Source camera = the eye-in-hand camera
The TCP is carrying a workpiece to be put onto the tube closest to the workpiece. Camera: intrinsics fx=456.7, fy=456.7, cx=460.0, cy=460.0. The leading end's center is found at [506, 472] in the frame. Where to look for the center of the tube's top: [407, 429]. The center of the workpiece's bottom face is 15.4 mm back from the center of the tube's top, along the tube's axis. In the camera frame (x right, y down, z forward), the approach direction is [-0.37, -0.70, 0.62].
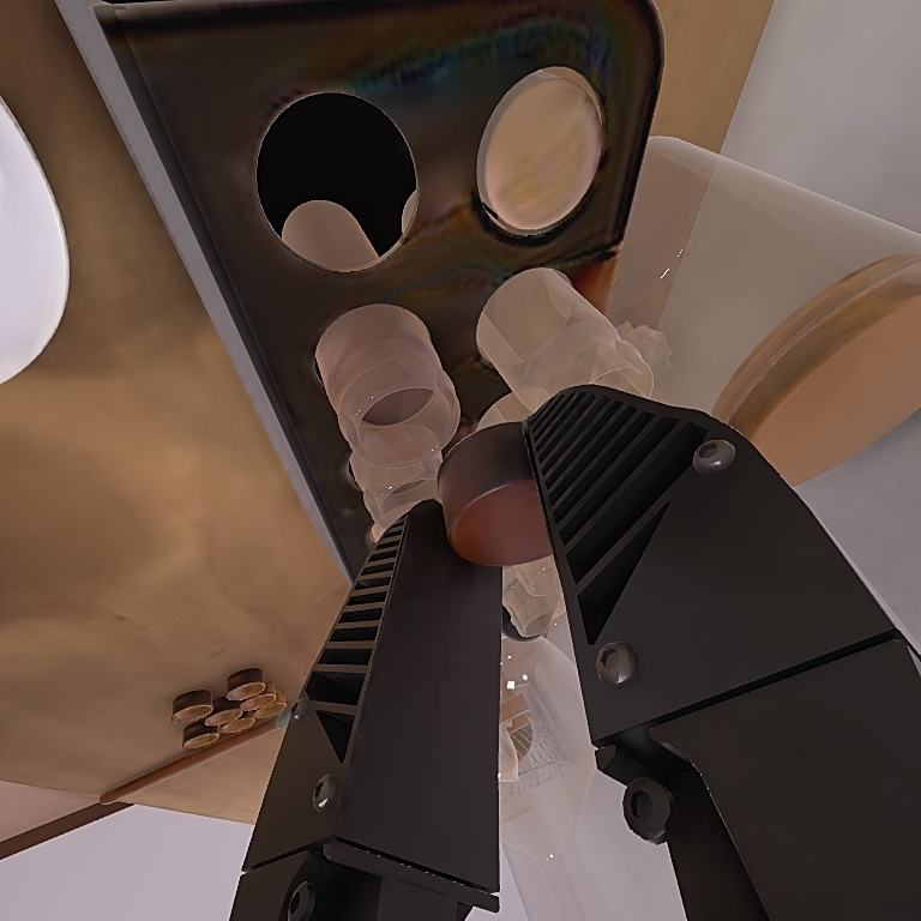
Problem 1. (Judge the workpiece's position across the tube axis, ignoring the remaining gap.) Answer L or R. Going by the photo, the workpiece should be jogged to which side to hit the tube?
L

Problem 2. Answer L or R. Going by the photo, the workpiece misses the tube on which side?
R

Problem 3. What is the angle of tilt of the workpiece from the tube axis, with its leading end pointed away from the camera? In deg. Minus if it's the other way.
6

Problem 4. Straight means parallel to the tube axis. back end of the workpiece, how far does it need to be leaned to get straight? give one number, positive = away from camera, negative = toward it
+6°

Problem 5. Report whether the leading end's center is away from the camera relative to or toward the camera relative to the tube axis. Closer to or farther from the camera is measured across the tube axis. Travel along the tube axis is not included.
Away

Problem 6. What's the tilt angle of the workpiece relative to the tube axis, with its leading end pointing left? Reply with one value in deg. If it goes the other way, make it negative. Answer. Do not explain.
-12

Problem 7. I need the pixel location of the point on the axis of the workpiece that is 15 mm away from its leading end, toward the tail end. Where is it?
[522, 529]

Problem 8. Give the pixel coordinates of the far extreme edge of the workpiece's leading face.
[521, 510]

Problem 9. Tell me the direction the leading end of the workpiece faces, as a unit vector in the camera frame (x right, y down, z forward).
[-0.15, -0.72, 0.68]

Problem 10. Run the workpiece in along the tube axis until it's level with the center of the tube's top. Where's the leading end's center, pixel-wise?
[478, 427]
